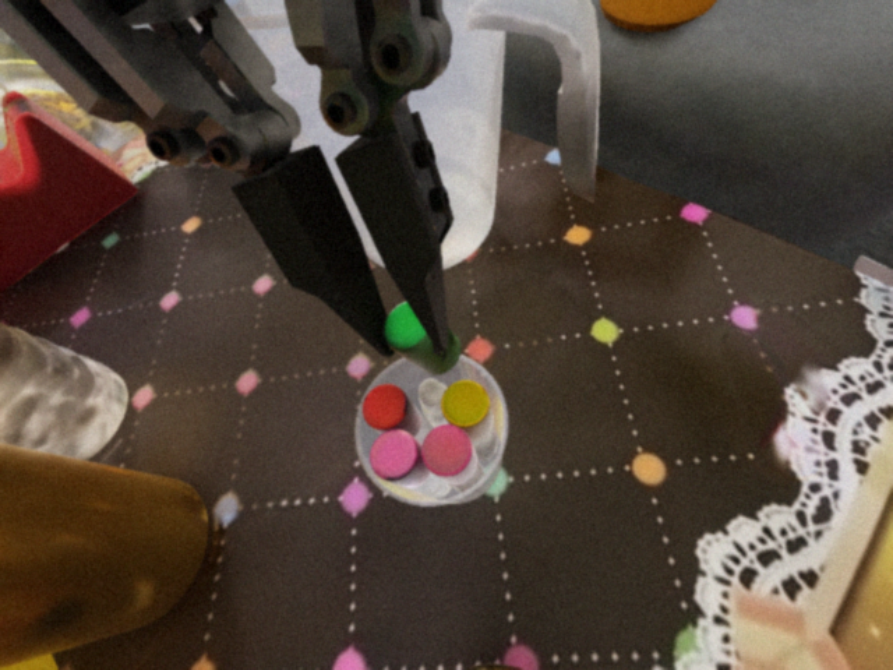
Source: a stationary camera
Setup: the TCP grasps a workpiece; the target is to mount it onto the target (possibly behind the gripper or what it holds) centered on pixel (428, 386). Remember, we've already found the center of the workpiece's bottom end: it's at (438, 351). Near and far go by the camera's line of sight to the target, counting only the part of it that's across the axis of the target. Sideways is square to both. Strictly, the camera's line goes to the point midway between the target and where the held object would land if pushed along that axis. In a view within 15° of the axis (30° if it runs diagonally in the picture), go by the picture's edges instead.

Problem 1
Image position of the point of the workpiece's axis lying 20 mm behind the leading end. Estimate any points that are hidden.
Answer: (412, 329)
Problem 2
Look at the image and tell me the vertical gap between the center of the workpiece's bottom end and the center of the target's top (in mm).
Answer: 15 mm
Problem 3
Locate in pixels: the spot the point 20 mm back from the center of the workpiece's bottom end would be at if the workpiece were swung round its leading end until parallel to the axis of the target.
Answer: (425, 324)
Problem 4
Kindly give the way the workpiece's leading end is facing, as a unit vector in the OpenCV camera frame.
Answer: [0.36, 0.37, 0.85]
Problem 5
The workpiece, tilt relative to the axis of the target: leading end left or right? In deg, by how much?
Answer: right, 11.9°
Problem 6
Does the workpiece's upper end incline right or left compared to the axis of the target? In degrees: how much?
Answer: left, 11.9°
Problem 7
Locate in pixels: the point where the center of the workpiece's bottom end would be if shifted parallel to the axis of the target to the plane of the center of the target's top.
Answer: (445, 368)
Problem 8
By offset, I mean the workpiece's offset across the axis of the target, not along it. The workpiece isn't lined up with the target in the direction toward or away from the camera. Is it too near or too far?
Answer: Too far
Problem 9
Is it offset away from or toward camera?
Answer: Away
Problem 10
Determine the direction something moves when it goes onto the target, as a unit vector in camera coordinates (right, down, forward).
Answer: [0.16, 0.44, 0.89]
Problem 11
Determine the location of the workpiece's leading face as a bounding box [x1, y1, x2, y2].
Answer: [416, 329, 460, 375]
